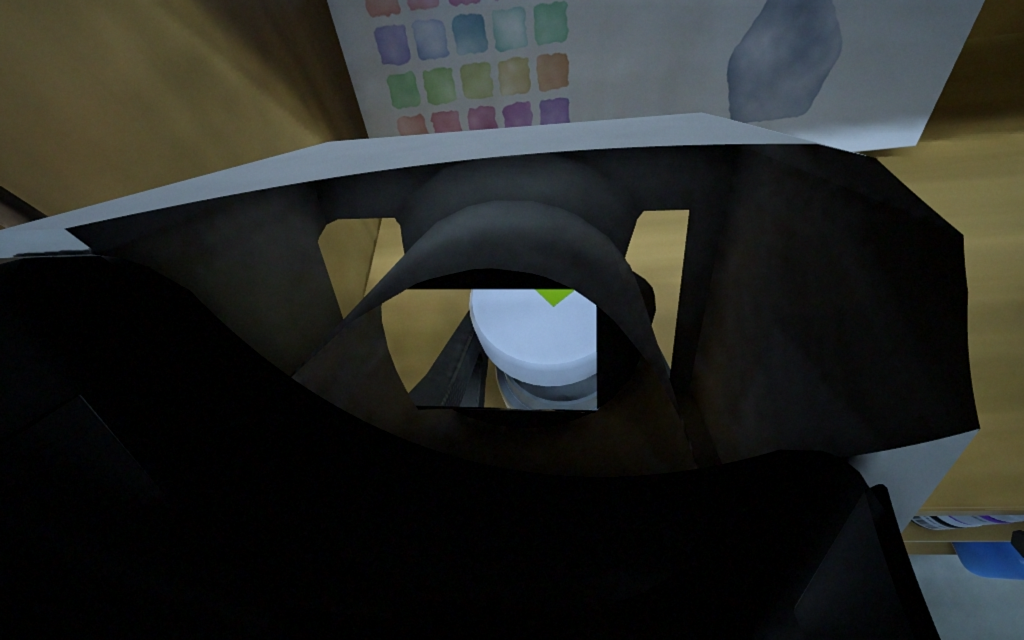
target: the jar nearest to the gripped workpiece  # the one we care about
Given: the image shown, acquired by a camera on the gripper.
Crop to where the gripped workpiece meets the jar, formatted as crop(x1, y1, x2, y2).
crop(420, 200, 660, 440)
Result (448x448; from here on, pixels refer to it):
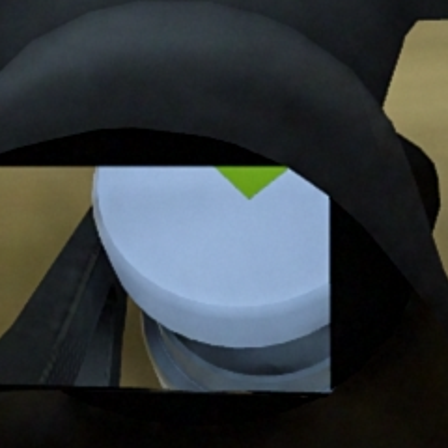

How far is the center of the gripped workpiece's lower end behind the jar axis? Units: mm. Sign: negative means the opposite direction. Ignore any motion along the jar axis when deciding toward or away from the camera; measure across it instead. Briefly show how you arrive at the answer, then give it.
Leading end at (243, 217), jar at (261, 270)
Gap along the axis ≈ 10.8 mm
Pushed straight on, it lands at (245, 247)
Its miss has a component of 23.5 px away from the viewer
Scale that way ≈ 4.95 px/mm
Offset = 23.5 / 4.95 = 4.7 mm
Answer: +4.7

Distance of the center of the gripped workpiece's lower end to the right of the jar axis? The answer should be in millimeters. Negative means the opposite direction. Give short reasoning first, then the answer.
Leading end at (243, 217), jar at (261, 270)
Gap along the axis ≈ 10.8 mm
Pushed straight on, it lands at (245, 247)
Its miss has a component of 15.4 px to the left
Scale that way ≈ 5.62 px/mm
Offset = 15.4 / 5.62 = 2.7 mm
Answer: -2.7

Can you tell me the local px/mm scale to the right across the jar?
5.7

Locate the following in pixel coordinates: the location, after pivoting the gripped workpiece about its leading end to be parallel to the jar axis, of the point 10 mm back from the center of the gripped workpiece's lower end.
(240, 184)
